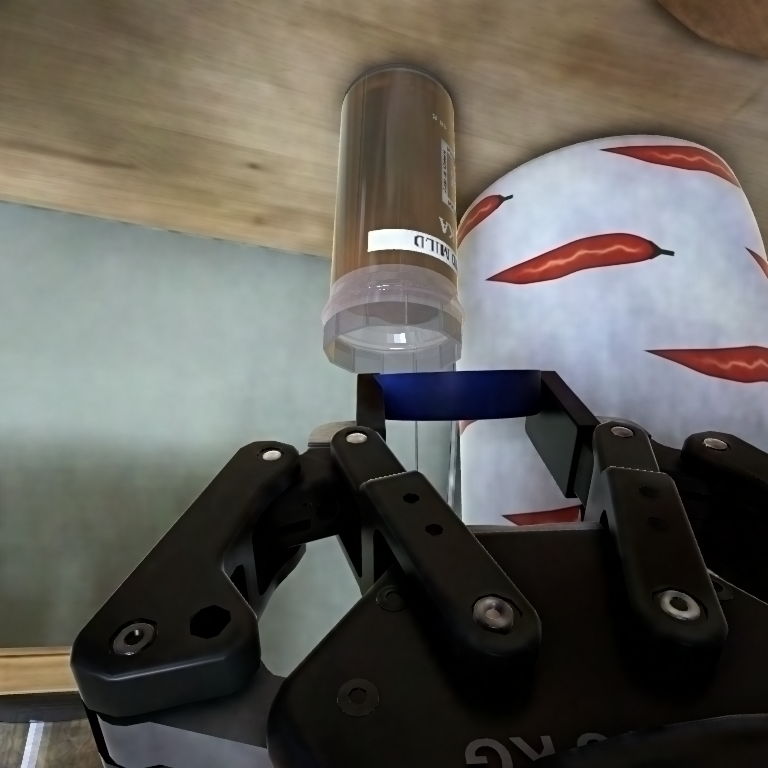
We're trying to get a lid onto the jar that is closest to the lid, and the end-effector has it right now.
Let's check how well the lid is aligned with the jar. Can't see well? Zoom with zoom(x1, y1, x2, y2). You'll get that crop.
zoom(220, 170, 630, 580)
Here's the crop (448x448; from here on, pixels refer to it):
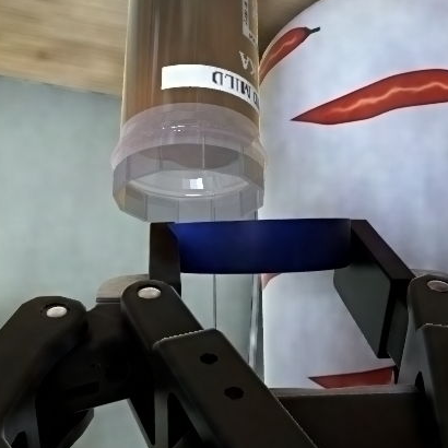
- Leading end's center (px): [256, 221]
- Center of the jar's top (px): [188, 200]
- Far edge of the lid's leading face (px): [251, 222]
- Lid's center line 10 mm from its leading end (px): [257, 257]
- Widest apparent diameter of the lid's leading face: 185 px
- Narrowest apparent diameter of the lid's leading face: 4 px
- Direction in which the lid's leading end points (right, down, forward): [-0.03, -1.00, 0.00]
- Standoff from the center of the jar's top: 8.7 mm
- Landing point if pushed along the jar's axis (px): [255, 192]

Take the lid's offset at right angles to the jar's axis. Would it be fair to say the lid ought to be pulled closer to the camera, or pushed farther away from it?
pushed

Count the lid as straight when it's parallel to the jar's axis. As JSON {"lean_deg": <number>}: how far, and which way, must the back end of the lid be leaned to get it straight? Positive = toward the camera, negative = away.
{"lean_deg": 20.1}

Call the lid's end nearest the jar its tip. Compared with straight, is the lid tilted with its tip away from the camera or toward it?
It's tilted with its tip toward the camera.

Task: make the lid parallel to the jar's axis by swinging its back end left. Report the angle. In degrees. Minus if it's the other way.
0.7
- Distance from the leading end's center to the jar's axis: 19.7 mm
